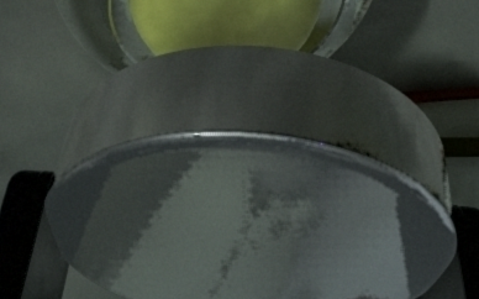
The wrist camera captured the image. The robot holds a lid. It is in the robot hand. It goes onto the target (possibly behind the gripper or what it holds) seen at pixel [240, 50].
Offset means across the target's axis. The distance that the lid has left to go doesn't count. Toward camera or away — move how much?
1.6 mm toward the camera.
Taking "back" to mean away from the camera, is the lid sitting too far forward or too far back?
too far back
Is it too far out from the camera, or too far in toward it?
Too far out from the camera, 1.6 mm.
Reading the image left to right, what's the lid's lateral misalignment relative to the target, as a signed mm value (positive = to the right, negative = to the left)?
-3.0 mm
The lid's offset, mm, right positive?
-3.0 mm
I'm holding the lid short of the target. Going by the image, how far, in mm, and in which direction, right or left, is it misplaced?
3.0 mm, left
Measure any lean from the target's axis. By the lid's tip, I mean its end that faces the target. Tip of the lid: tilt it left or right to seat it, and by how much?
Left by 14°
